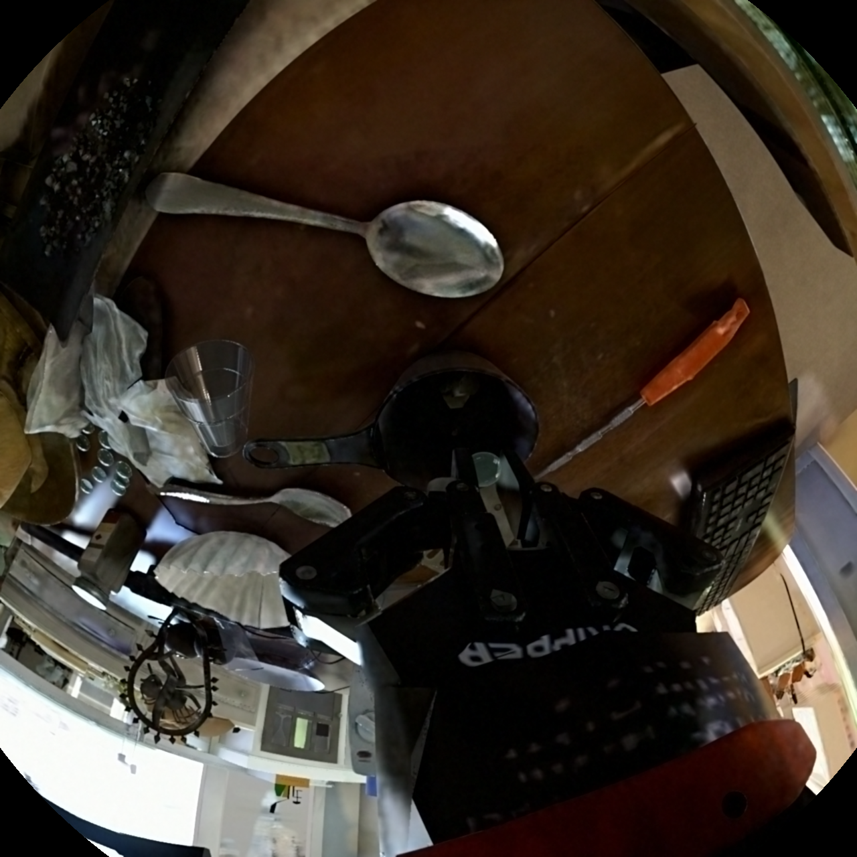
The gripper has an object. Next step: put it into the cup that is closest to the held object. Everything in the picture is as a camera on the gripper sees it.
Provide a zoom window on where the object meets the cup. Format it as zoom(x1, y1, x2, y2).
zoom(250, 240, 610, 600)
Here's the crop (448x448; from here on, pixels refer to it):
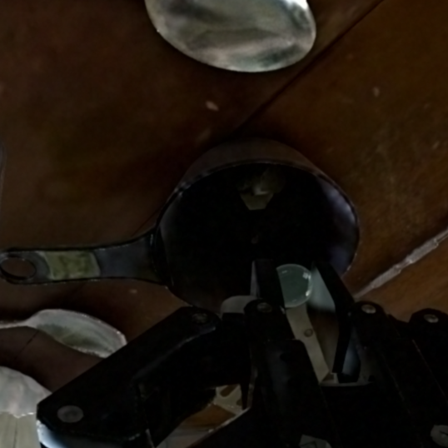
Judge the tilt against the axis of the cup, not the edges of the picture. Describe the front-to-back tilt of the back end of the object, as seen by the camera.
Leaning toward the camera
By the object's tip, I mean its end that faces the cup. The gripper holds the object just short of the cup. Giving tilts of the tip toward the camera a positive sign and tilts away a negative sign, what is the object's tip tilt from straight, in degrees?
-3°
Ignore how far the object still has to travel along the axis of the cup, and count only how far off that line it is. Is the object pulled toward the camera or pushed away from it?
pulled
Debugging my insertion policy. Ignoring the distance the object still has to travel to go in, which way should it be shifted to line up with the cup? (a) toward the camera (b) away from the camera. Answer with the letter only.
b
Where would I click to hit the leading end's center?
(288, 280)
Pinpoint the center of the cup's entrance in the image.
(257, 250)
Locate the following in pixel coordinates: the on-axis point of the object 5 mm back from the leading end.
(290, 288)
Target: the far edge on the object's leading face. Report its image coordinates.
(290, 297)
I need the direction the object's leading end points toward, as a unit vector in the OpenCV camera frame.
[0.00, -0.56, 0.83]
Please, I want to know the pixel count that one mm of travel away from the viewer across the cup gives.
1.8
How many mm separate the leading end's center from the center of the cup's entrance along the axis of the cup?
22 mm
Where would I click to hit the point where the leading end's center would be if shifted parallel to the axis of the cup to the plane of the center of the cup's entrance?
(282, 244)
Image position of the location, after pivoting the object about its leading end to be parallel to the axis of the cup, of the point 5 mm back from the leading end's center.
(290, 289)
